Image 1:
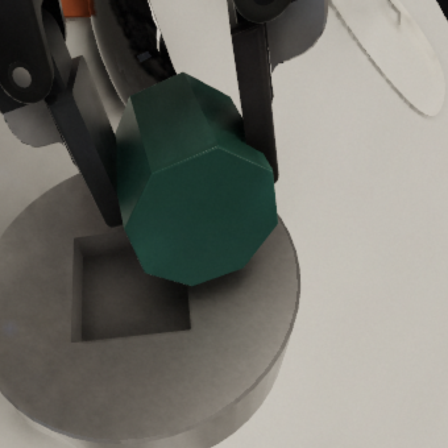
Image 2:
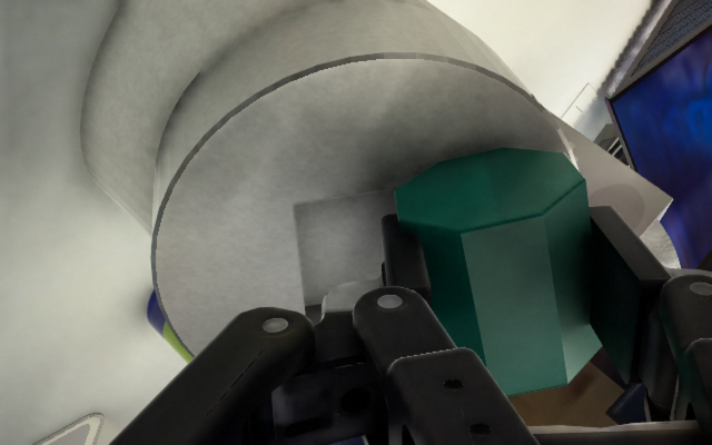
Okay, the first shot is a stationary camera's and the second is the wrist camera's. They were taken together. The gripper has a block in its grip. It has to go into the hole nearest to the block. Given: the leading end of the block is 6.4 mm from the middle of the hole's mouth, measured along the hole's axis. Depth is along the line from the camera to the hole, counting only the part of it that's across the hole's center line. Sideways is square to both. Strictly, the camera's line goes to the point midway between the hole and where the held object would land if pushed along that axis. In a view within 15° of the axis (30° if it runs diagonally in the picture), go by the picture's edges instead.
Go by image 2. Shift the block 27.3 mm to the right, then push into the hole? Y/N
No. That move goes the wrong way. Tilt the block's tail end 5° to the right and 13° further from the camera, pivoting on its leading end. Twist it 9° clockwise, as seen from its tail end. Move the block 27.3 mm to the left. Then guide it straight in.
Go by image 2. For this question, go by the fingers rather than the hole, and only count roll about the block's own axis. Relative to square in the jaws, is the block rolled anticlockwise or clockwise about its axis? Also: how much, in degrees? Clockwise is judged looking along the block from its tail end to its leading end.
anticlockwise, 11°
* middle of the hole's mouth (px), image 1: (128, 280)
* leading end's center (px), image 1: (202, 235)
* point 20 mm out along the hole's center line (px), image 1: (114, 241)
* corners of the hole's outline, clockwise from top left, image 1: (73, 237), (182, 222), (191, 329), (70, 343)
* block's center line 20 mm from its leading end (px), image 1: (186, 180)
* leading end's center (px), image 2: (484, 230)
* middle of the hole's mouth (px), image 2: (376, 260)
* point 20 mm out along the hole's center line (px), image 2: (394, 312)
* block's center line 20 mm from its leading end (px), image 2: (499, 269)
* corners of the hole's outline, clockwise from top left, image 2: (292, 203), (452, 179), (448, 309), (307, 333)
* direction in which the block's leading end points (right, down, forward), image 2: [-0.02, -0.42, 0.91]
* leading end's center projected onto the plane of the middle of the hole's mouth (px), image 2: (475, 215)
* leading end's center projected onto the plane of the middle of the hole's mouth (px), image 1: (203, 247)
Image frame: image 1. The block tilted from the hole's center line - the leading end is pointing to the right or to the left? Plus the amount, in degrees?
right, 8°
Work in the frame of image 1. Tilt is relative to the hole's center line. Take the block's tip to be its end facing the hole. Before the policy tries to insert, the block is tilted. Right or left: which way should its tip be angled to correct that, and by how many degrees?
Left, 8 degrees
